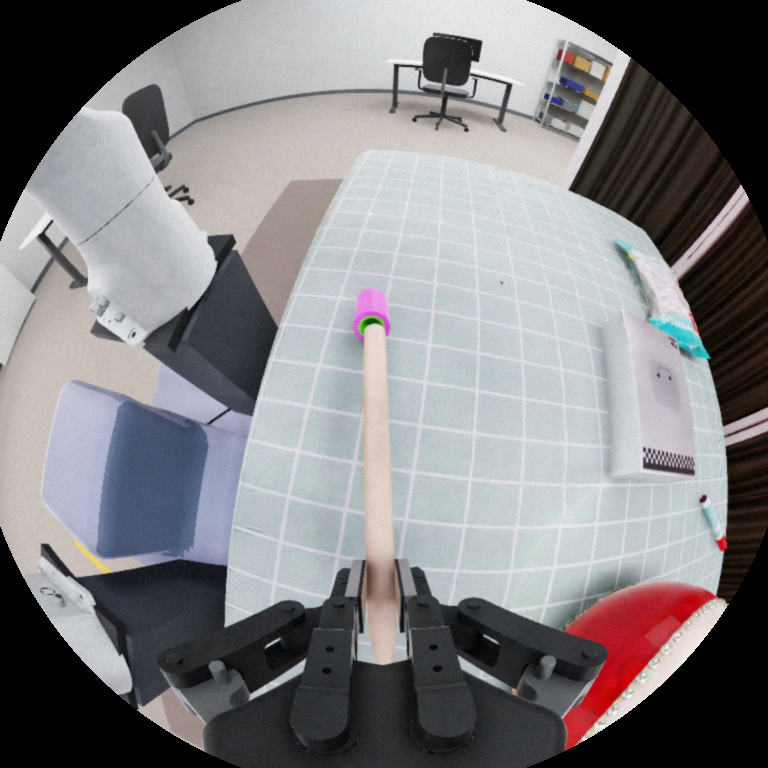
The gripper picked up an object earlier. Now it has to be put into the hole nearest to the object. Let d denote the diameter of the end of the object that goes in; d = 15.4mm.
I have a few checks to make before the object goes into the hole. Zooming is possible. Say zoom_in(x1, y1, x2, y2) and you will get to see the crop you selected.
zoom_in(330, 270, 440, 380)
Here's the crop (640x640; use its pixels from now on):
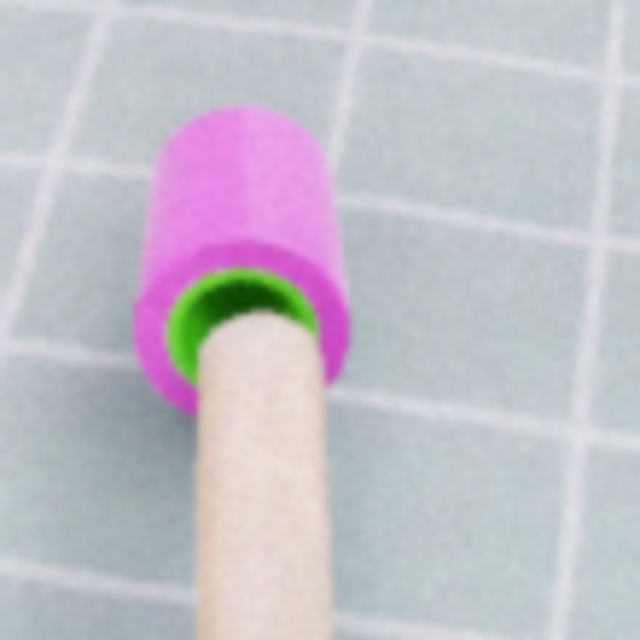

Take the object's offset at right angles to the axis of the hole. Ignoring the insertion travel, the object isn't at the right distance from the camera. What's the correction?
Move it farther from the camera.

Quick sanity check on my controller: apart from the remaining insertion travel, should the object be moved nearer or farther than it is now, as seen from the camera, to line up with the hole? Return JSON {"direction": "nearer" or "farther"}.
{"direction": "farther"}

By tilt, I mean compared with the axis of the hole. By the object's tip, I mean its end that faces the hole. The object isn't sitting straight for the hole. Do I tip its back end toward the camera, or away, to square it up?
Toward

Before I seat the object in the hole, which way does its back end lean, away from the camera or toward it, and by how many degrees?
Away from the camera, by 20 degrees.

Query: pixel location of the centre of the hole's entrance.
(242, 335)

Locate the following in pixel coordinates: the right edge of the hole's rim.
(305, 335)

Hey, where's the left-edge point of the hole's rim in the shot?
(178, 337)

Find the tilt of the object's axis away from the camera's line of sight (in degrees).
50

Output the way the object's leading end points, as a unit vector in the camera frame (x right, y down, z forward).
[-0.03, -0.88, 0.48]

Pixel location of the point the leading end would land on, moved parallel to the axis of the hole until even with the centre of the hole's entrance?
(259, 323)

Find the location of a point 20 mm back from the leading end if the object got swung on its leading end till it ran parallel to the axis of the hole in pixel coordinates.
(261, 424)
